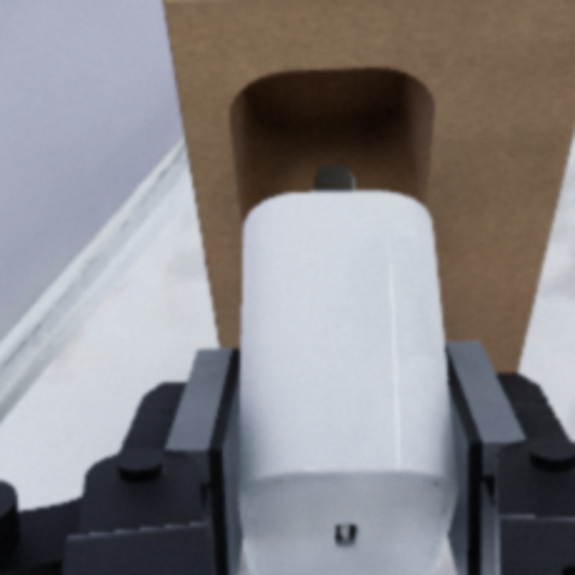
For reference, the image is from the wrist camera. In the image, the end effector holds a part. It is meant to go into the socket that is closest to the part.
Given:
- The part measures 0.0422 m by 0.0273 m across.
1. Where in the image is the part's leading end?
(333, 191)

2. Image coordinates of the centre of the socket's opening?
(332, 175)

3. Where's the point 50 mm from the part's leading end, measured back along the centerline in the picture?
(343, 481)

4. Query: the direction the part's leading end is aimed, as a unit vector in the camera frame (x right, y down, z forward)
[-0.01, -0.81, 0.58]

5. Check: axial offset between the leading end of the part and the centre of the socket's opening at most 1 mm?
Yes

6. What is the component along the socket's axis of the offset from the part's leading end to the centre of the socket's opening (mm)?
1 mm

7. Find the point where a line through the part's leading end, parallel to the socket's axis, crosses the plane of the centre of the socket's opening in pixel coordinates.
(332, 188)

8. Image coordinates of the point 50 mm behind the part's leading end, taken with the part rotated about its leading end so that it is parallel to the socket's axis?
(351, 471)

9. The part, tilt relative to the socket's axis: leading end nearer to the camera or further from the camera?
Nearer

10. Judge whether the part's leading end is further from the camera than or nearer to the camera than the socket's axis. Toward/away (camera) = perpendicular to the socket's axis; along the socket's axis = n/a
Further

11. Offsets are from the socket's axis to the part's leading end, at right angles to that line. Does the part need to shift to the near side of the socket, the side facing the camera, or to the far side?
near

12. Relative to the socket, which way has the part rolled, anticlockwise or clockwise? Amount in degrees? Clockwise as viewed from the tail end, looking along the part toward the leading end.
Clockwise, 1°

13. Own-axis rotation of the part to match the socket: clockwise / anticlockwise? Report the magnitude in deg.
Anticlockwise, 1°
